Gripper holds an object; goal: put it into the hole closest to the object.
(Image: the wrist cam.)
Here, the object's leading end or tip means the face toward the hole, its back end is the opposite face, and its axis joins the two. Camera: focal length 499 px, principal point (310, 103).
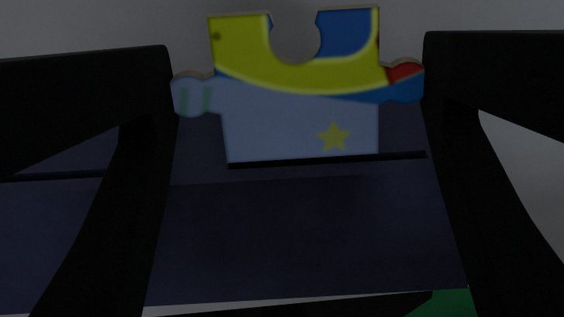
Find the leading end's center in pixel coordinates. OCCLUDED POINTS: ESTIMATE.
(302, 154)
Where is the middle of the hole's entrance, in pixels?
(326, 159)
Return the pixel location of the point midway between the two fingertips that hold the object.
(297, 74)
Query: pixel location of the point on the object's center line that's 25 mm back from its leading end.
(294, 29)
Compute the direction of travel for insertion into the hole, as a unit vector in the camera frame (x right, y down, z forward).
[0.05, 0.88, 0.47]
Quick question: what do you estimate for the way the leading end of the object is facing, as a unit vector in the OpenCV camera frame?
[0.05, 0.91, 0.42]
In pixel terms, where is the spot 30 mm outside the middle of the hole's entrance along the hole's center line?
(321, 43)
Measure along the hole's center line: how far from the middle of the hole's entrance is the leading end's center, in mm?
15 mm
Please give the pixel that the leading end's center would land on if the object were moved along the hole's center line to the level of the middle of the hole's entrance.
(306, 213)
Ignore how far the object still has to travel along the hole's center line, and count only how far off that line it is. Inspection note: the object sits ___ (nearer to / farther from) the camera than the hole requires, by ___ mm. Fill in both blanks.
Nearer to, 19 mm
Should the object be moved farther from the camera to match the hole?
Yes
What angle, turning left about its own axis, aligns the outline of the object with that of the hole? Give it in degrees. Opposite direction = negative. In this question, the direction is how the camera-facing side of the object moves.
0.9
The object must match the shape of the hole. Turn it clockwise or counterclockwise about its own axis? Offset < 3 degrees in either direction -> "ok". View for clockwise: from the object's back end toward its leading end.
ok
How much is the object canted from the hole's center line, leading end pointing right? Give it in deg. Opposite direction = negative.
-0.2
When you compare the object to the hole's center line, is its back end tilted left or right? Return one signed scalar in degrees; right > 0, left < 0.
0.2
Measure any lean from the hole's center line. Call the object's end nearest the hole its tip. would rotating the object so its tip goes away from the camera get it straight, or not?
yes
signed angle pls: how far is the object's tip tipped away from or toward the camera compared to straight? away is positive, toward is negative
-3.3°
